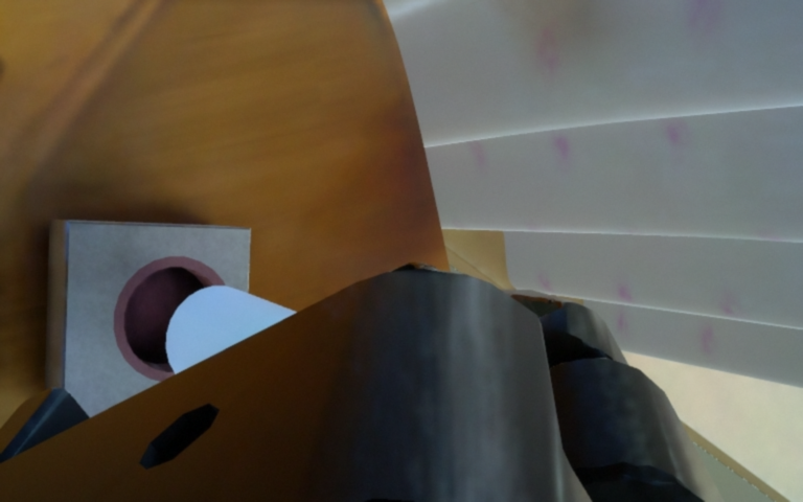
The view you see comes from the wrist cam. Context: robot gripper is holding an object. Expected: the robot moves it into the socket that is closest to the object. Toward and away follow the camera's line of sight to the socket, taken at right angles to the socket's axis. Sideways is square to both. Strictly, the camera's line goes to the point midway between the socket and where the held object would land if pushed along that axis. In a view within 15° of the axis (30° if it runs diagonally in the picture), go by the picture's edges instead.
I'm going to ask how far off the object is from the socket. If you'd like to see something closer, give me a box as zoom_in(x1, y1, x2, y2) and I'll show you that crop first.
zoom_in(70, 230, 290, 450)
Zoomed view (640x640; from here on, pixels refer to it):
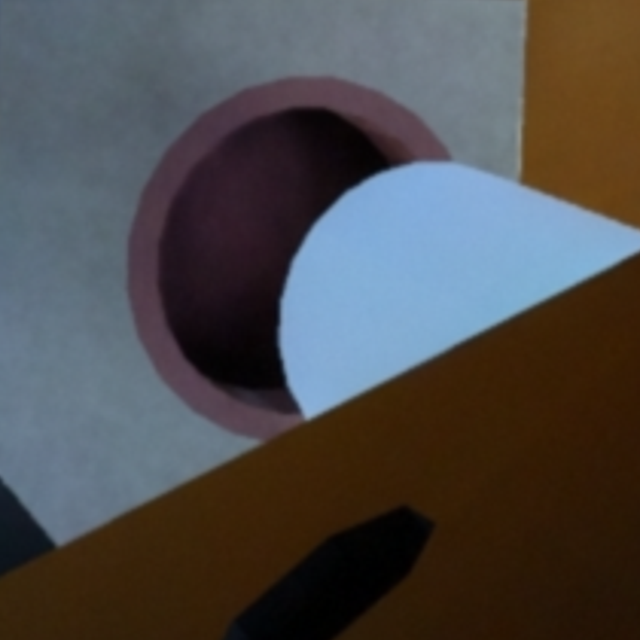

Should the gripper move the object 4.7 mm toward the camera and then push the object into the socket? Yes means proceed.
Yes. It's already straight, so go ahead.

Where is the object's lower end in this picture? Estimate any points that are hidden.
[423, 316]

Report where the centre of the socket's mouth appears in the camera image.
[307, 260]

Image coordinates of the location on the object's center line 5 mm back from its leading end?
[442, 327]

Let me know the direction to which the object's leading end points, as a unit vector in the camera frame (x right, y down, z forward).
[-0.47, -0.08, 0.88]

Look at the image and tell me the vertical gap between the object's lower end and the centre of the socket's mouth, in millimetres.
20.6 mm

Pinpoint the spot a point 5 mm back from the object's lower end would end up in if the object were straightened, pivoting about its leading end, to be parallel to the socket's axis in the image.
[442, 324]

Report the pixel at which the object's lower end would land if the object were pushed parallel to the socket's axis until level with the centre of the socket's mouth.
[356, 284]
